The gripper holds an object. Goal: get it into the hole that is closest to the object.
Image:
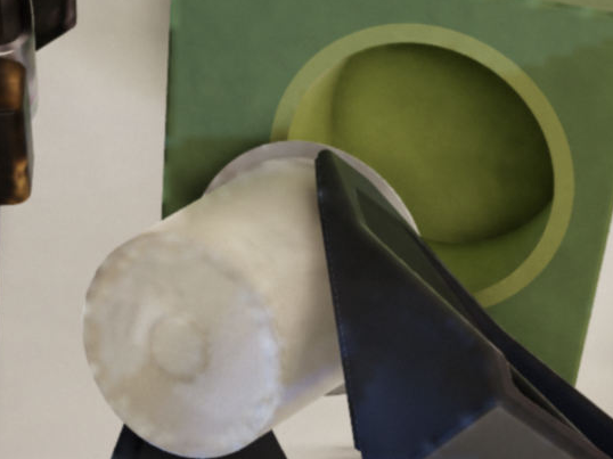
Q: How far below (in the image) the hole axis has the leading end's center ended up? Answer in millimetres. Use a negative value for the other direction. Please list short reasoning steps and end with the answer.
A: Leading end at [304, 269], hole at [414, 175]
Gap along the axis ≈ 8.2 mm
Pushed straight in, it lands at [318, 251]
Its miss has a component of 89.1 px toward the bottom of the picture
Scale that way ≈ 4.73 px/mm
Offset = 89.1 / 4.73 = 18.8 mm
So: 18.8
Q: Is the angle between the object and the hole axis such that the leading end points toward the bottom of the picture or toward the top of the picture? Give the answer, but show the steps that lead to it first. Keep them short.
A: Leading end at [304, 269]
30 mm back along its center line: [225, 317]
If it were straight, that would be at [241, 346]
The difference has a component of 24.5 px toward the top of the picture
At about 5.27 px/mm, that's 24.5 / 5.27 = 4.6 mm
Its tail end leans asin(4.6 / 30) = 9° that way, so its leading end points toward the bottom of the picture
So: Down
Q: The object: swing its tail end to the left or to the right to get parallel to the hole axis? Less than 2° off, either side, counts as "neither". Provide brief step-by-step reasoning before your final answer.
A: Leading end at [304, 269]
30 mm back along its center line: [225, 317]
If it were straight, that would be at [241, 346]
The difference has a component of 16.4 px to the left
At about 5.58 px/mm, that's 16.4 / 5.58 = 2.9 mm
Its tail end leans asin(2.9 / 30) = 6° that way, so its leading end points to the right
So: Right
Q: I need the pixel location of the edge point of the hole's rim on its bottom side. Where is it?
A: [411, 298]
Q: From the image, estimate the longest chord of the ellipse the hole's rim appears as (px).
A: 276 px
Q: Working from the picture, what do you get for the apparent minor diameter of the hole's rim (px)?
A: 246 px
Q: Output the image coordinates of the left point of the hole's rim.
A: [286, 159]
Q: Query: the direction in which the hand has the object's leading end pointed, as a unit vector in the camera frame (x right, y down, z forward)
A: [0.41, -0.15, 0.90]
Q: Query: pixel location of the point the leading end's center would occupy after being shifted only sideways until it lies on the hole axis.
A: [402, 191]
